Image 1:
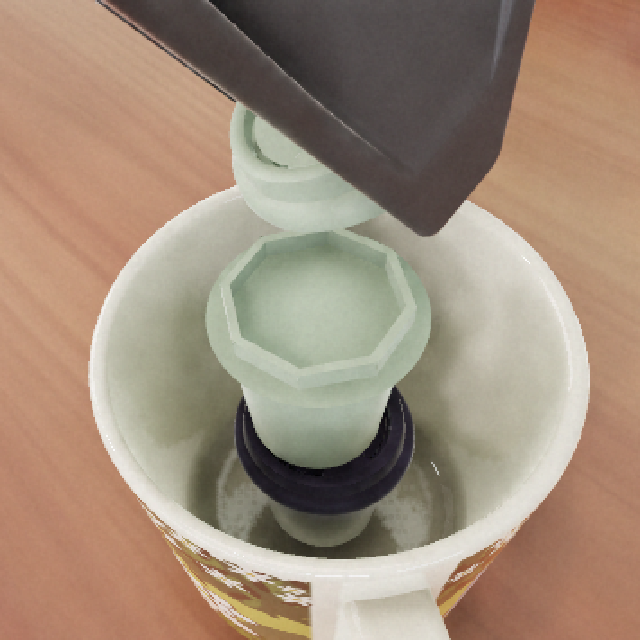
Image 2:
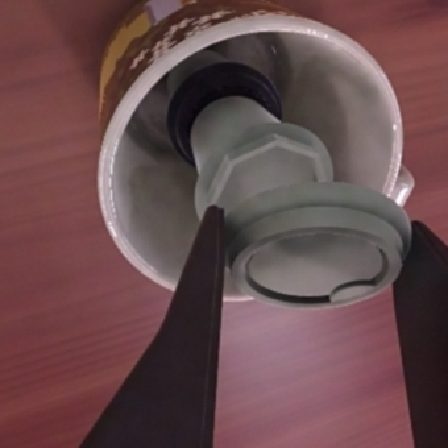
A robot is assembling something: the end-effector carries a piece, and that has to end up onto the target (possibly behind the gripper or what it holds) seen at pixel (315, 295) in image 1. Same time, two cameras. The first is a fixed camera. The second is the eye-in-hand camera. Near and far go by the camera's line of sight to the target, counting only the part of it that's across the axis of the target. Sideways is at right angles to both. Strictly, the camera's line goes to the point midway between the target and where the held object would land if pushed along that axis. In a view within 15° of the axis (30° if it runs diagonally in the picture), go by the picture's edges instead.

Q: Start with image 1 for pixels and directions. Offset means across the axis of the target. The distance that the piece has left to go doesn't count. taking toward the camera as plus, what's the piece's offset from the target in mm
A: -7.1 mm

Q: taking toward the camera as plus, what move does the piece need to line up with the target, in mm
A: +7.1 mm

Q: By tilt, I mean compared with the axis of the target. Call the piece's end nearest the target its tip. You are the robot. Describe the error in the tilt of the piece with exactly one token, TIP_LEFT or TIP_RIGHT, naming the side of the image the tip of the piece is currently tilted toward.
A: TIP_RIGHT

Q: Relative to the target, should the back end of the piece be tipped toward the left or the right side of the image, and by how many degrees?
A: Toward the right side, 28.6 degrees

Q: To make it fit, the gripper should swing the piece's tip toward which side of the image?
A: Left

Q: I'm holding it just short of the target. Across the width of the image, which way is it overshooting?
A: To the right.

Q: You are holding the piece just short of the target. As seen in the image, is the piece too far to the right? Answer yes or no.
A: Yes
